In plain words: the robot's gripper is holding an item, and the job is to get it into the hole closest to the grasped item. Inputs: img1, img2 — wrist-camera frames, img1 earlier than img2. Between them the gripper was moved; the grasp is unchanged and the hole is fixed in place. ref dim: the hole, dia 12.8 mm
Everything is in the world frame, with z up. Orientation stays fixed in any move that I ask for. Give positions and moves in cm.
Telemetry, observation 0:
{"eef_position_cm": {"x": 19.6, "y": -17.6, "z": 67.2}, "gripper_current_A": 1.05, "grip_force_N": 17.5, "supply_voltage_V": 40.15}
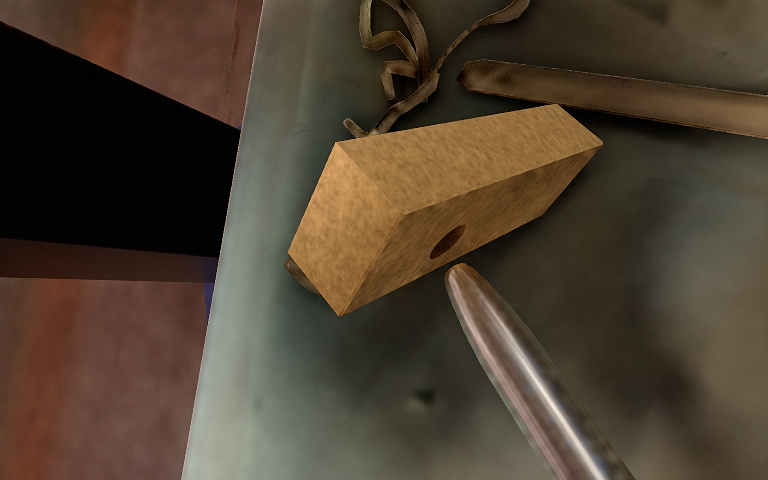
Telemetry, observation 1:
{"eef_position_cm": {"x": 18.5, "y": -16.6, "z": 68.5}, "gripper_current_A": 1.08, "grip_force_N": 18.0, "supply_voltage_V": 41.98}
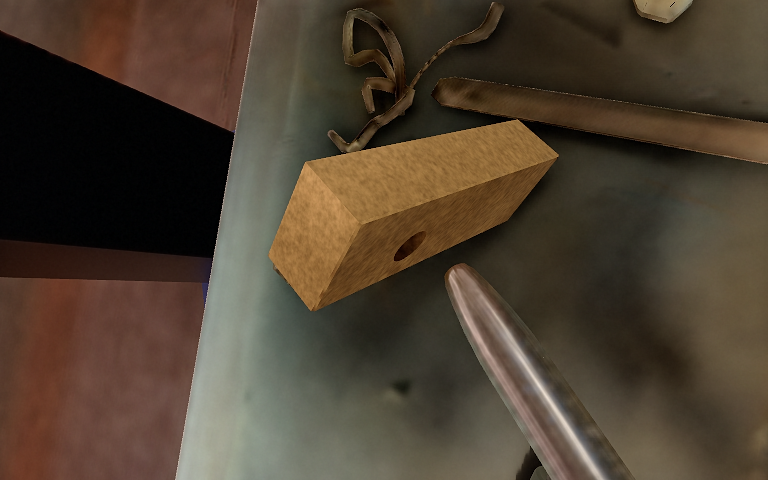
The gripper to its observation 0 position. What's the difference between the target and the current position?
{"x": 1.1, "y": -1.0, "z": -1.3}
